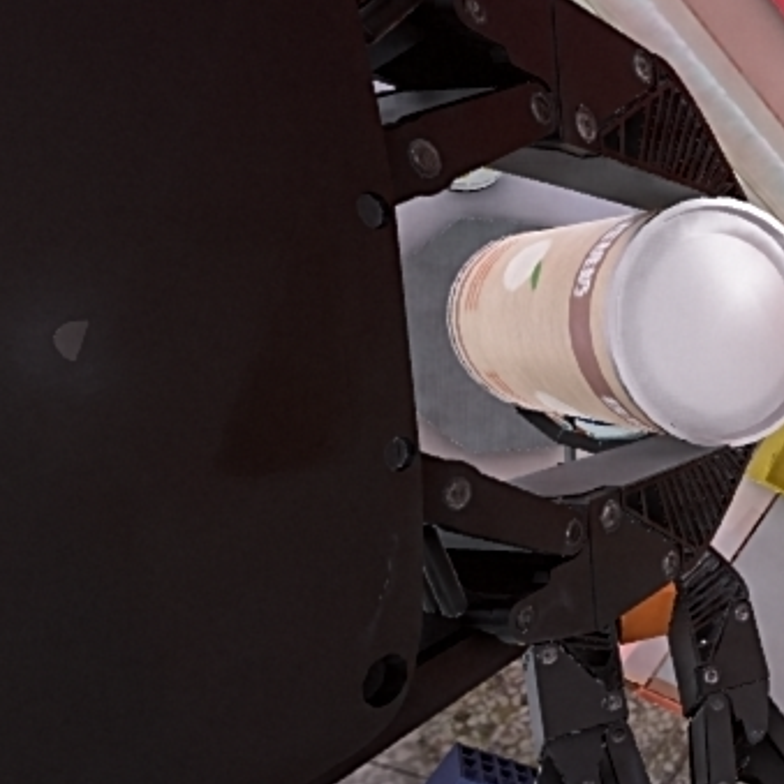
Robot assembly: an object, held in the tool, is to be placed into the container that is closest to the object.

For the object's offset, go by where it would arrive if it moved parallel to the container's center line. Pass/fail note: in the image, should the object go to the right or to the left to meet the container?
To the right
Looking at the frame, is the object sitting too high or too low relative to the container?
Too high
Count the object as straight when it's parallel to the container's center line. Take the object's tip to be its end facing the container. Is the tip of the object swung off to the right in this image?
No.
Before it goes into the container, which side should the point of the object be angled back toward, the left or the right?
It should be angled back toward the right.
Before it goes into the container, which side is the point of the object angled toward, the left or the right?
It's angled toward the left.
